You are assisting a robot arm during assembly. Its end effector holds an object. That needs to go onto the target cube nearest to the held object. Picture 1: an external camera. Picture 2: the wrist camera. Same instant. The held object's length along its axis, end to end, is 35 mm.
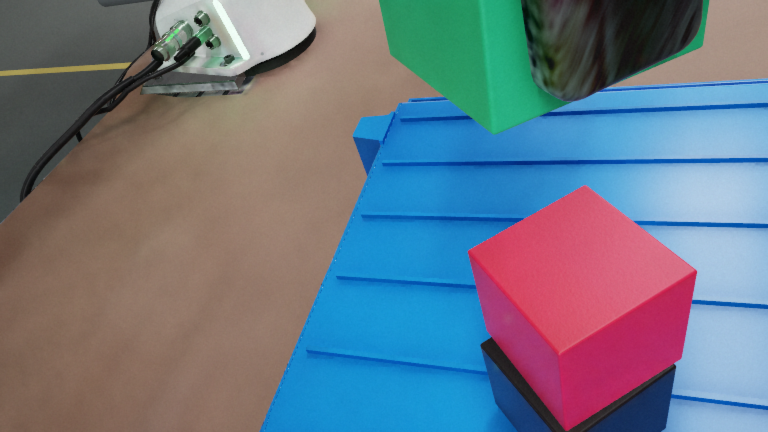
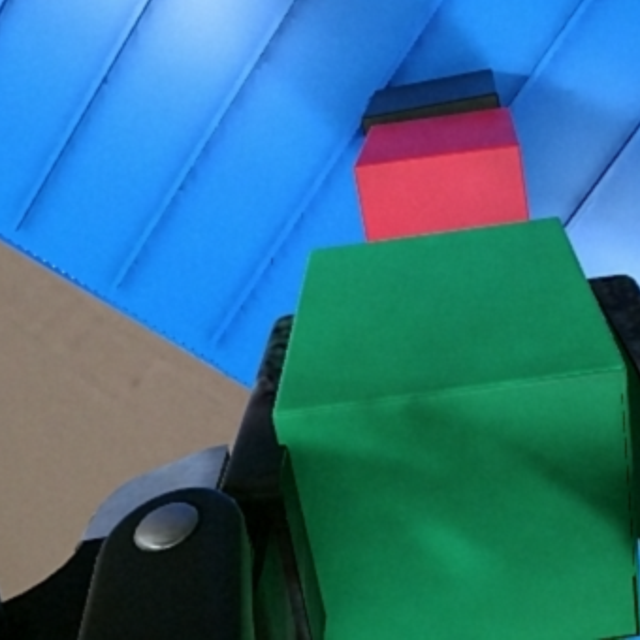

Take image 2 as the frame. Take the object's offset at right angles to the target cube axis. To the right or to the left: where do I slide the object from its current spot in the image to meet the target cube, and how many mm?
To the left, 1 mm

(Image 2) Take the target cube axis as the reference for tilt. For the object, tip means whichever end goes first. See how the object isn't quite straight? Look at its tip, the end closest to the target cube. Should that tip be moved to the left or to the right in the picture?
Right

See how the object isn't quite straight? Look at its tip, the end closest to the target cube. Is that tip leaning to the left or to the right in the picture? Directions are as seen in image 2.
Left

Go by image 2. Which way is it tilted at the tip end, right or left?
left

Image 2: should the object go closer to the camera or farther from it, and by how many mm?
farther from the camera, 5 mm

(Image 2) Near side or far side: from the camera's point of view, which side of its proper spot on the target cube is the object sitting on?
Near side

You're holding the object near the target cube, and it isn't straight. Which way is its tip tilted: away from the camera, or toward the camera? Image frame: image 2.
toward
